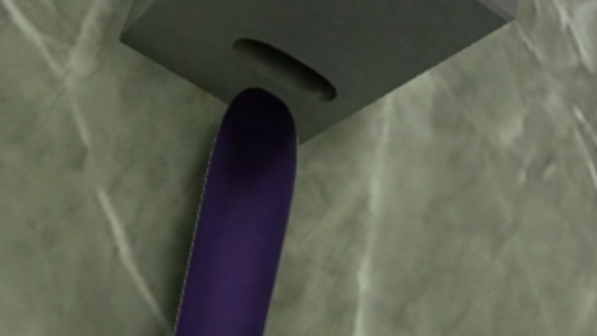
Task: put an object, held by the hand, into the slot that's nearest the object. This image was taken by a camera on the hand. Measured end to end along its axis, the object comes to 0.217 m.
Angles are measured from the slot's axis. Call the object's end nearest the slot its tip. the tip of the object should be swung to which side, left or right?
right
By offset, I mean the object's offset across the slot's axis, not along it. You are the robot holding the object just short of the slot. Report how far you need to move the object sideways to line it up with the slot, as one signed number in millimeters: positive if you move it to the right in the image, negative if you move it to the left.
+2 mm
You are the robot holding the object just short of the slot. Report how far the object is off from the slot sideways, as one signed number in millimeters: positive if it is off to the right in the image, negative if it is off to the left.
-2 mm
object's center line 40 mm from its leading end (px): (228, 279)
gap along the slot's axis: 5 mm
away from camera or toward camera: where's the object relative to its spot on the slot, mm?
away from camera, 3 mm
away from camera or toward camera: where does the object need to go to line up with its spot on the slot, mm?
toward camera, 3 mm
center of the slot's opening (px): (285, 70)
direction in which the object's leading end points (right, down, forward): [0.21, -0.87, 0.45]
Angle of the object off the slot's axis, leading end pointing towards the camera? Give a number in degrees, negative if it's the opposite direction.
-6
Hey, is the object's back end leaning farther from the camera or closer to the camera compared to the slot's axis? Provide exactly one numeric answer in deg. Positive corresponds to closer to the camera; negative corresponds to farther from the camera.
6
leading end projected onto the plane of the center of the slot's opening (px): (274, 75)
